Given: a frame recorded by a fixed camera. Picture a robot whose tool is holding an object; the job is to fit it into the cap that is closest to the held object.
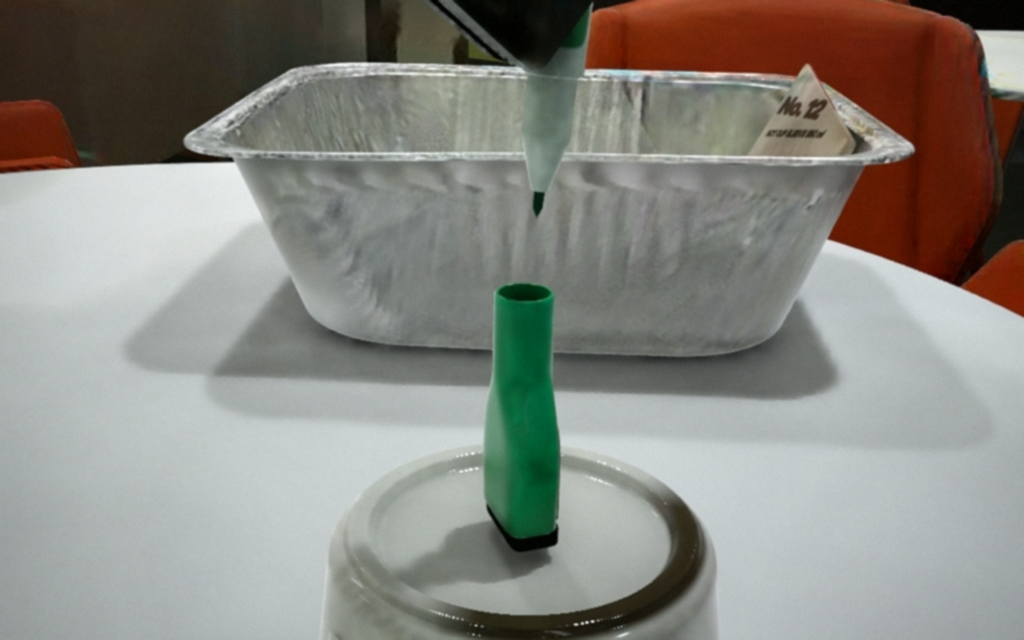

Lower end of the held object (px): (536, 218)
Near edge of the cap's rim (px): (524, 301)
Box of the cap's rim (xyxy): [498, 283, 550, 301]
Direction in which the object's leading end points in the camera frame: [-0.11, 0.94, 0.31]

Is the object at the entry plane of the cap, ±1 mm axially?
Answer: No
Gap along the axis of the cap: 13.3 mm
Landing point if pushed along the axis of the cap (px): (534, 291)

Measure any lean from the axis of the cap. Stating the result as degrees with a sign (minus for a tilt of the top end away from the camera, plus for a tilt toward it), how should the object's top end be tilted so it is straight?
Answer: +3°

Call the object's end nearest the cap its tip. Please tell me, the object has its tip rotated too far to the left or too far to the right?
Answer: Too far to the left.

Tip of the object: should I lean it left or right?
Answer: Right.
